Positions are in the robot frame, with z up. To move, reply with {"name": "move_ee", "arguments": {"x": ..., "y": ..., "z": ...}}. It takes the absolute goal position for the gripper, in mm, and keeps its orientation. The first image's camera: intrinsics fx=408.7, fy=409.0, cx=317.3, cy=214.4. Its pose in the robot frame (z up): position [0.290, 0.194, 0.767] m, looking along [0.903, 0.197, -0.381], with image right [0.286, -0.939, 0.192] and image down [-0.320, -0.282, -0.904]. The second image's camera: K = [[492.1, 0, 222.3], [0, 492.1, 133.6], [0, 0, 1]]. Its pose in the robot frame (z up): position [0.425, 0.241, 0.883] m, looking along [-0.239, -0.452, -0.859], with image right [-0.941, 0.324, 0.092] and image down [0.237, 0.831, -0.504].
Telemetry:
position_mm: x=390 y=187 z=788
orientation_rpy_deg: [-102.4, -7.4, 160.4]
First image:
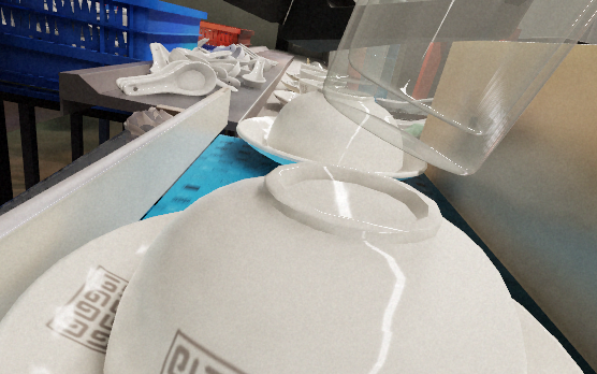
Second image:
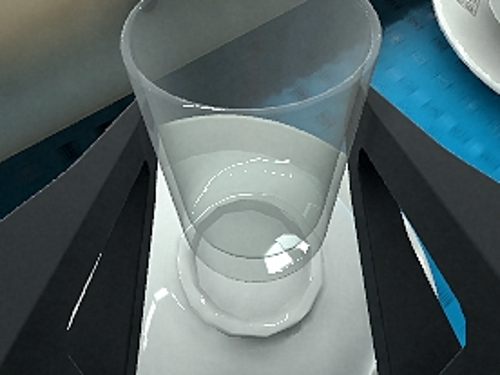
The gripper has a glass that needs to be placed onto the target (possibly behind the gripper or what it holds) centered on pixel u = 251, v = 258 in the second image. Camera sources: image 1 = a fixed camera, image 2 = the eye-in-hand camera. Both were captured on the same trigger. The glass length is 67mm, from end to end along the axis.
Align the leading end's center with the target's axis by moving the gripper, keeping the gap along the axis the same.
{"name": "move_ee", "arguments": {"x": 391, "y": 193, "z": 788}}
